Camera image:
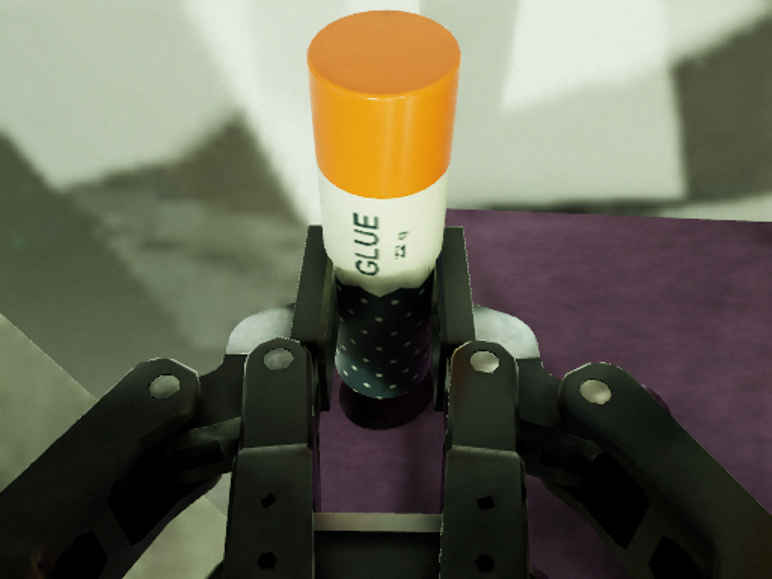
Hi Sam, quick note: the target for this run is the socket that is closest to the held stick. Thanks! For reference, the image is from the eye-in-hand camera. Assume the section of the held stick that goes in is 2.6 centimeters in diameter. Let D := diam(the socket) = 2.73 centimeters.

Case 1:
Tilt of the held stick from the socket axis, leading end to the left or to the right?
Left

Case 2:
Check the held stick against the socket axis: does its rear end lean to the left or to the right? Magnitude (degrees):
Right, 11°

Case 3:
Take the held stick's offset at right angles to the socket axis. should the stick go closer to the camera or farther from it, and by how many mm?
closer to the camera, 6.0 mm

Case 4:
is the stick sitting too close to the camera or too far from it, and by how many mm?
too far from the camera, 6.0 mm

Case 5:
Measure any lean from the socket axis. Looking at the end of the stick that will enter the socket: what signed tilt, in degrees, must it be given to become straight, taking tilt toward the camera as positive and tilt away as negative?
11°

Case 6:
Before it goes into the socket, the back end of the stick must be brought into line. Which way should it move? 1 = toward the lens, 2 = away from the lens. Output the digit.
2
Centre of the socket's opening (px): (387, 387)
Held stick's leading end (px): (382, 357)
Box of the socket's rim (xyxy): [339, 347, 436, 430]
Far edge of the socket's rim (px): (373, 352)
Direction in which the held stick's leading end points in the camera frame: [0.01, 0.62, 0.78]
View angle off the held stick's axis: 33°
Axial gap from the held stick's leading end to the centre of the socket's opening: 4.9 mm
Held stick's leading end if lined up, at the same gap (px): (382, 376)
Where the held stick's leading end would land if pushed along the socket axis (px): (387, 368)
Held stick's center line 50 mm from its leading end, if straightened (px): (326, 219)
